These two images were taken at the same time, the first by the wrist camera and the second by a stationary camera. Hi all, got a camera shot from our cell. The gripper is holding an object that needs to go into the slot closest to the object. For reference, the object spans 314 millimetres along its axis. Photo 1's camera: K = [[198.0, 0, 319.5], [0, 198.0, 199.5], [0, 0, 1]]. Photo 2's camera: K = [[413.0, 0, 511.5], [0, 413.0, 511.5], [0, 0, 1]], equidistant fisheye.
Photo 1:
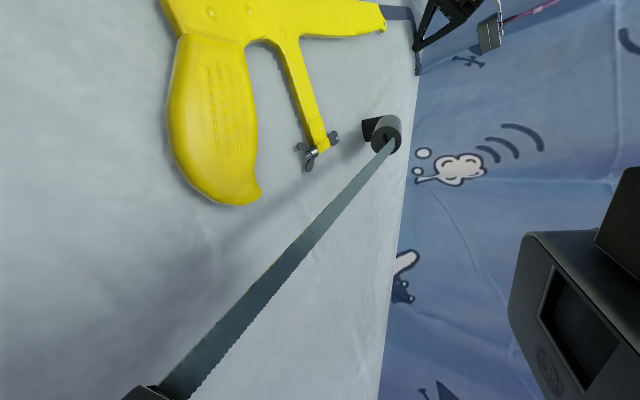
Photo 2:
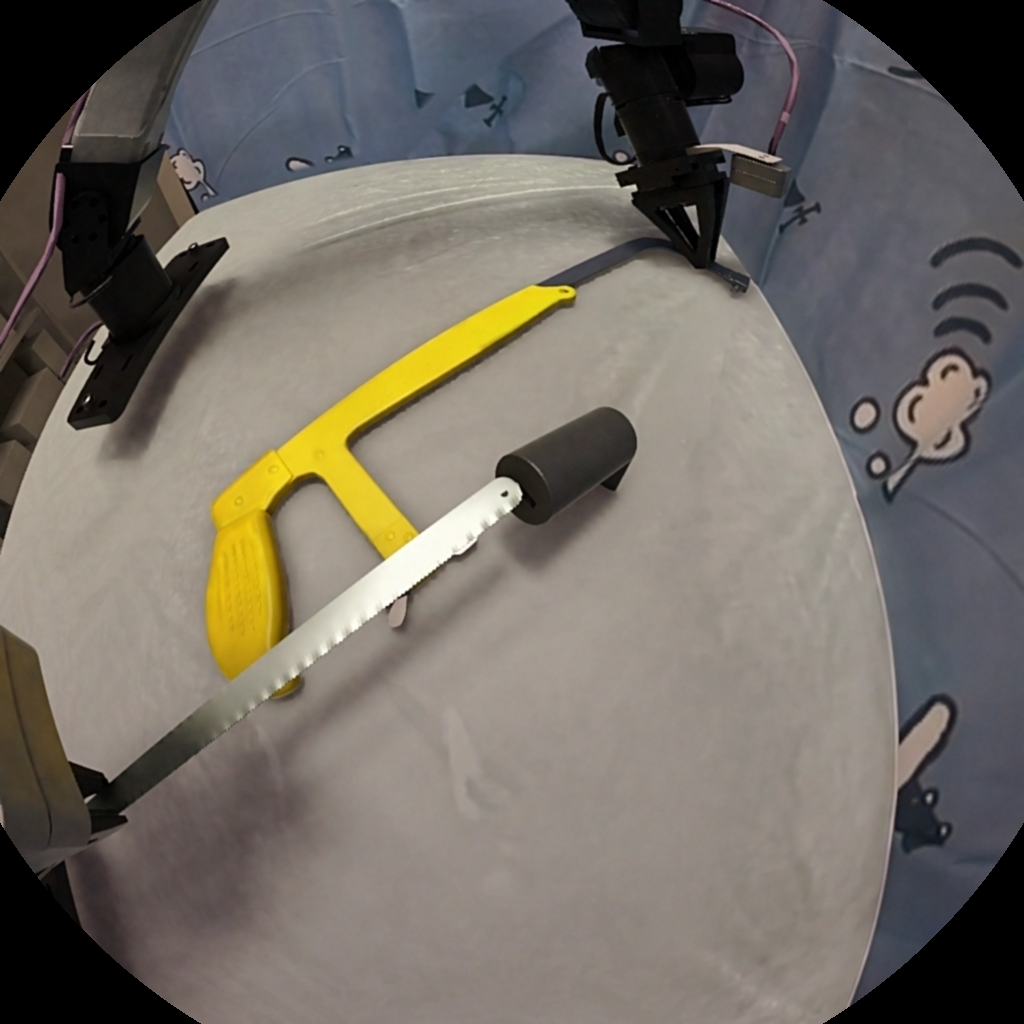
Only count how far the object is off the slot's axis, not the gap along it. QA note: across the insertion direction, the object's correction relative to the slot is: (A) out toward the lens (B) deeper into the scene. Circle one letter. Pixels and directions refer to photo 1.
B
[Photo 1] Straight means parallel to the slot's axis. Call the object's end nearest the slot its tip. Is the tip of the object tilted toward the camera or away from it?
toward
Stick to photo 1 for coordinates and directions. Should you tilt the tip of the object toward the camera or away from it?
away
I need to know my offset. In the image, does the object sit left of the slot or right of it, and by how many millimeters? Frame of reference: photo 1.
Right of it, 7.9 mm
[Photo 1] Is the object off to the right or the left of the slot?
It's off to the right.
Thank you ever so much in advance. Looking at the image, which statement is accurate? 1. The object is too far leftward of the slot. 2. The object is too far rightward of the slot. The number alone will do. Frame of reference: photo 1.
2
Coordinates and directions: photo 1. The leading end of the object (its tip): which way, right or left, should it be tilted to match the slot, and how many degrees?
Left, 14°
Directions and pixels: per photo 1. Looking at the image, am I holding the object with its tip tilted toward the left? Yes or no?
No
